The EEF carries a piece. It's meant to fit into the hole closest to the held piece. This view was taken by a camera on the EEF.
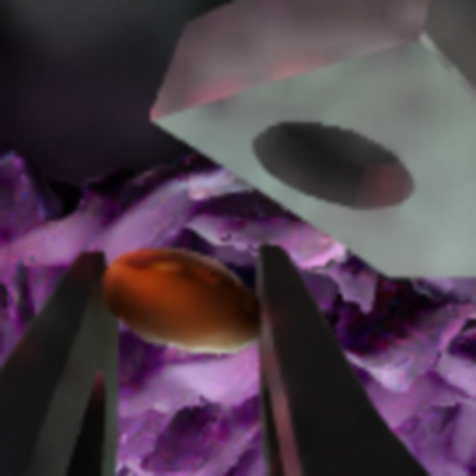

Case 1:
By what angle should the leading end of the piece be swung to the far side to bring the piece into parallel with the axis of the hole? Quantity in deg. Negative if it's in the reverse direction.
-1
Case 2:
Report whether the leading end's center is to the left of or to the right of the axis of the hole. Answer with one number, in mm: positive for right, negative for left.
-14
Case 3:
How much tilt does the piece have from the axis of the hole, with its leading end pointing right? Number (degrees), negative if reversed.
-2
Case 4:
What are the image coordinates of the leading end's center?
[196, 255]
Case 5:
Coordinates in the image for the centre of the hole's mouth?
[333, 169]
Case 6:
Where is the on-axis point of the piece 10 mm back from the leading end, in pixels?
[175, 329]
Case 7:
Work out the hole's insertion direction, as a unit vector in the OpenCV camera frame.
[0.29, -0.94, 0.19]
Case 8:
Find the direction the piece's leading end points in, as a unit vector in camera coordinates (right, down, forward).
[0.26, -0.94, 0.22]
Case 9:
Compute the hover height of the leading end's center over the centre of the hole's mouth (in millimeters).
17 mm
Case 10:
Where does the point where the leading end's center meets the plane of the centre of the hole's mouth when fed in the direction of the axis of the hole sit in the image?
[233, 142]
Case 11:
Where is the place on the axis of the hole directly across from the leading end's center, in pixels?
[301, 286]
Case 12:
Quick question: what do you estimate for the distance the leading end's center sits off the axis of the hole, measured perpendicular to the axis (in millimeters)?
14 mm
